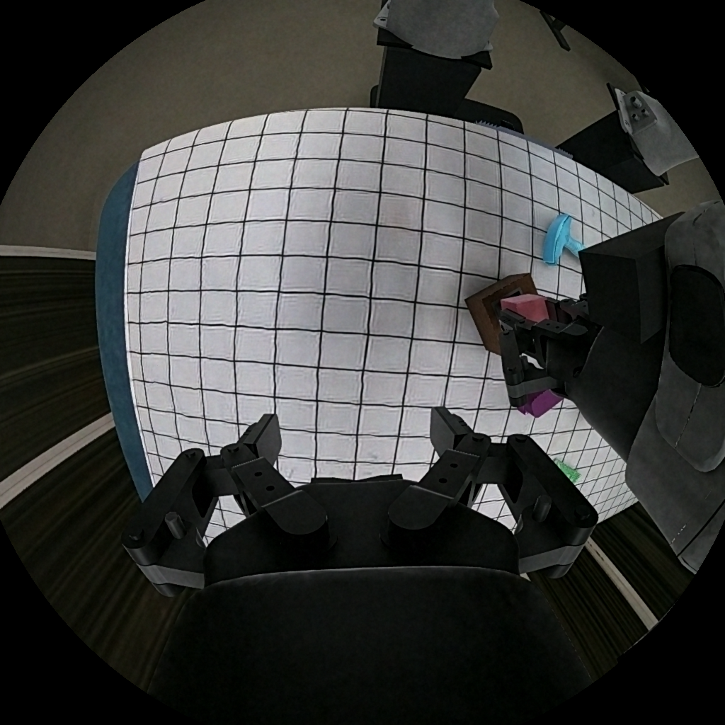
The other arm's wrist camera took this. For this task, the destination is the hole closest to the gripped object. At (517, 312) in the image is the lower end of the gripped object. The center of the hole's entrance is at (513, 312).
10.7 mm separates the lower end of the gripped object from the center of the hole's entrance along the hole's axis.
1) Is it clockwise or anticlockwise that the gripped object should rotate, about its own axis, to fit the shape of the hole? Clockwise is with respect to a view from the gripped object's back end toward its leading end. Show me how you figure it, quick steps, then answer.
Across its leading end, its midline runs from (514, 296) to (518, 328)
Matched to the hole, that would run from (511, 297) to (522, 327)
So it's rolled about 14° clockwise
Final answer: Anticlockwise

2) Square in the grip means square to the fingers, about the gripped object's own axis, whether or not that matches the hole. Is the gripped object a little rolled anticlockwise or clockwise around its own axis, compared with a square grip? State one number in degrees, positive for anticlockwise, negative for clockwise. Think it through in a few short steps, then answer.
Across its leading end, its midline runs from (514, 296) to (518, 328)
Square in the fingers, that would run from (512, 297) to (521, 327)
So it's rolled about 10° clockwise
Final answer: -10

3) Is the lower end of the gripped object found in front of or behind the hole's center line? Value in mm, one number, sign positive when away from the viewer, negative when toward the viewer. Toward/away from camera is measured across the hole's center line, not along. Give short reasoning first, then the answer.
Leading end at (517, 312), hole at (513, 312)
Gap along the axis ≈ 10.7 mm
Pushed straight in, it lands at (511, 312)
Its miss has a component of 1.9 px toward the viewer
Scale that way ≈ 0.8 px/mm
Offset = 1.9 / 0.8 = 2.4 mm
Final answer: -2.4

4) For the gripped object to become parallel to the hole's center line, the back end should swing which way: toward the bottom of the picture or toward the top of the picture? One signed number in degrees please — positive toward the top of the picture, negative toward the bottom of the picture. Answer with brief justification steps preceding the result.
Leading end at (517, 312)
30 mm back along its center line: (532, 317)
If it were straight, that would be at (535, 314)
The difference has a component of 3.2 px toward the bottom of the picture
At about 1.16 px/mm, that's 3.2 / 1.16 = 2.8 mm
Its back end leans asin(2.8 / 30) = 5° that way, so its leading end points toward the top of the picture
Final answer: 5

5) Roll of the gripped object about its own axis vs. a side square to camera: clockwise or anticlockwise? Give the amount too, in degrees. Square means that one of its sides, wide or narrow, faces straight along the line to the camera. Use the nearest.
Anticlockwise, 26°
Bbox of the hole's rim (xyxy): [494, 290, 530, 334]
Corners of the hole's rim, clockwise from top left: (494, 304), (519, 290), (530, 319), (506, 334)
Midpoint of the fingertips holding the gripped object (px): (524, 313)
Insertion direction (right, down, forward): [-0.04, -0.22, 0.98]
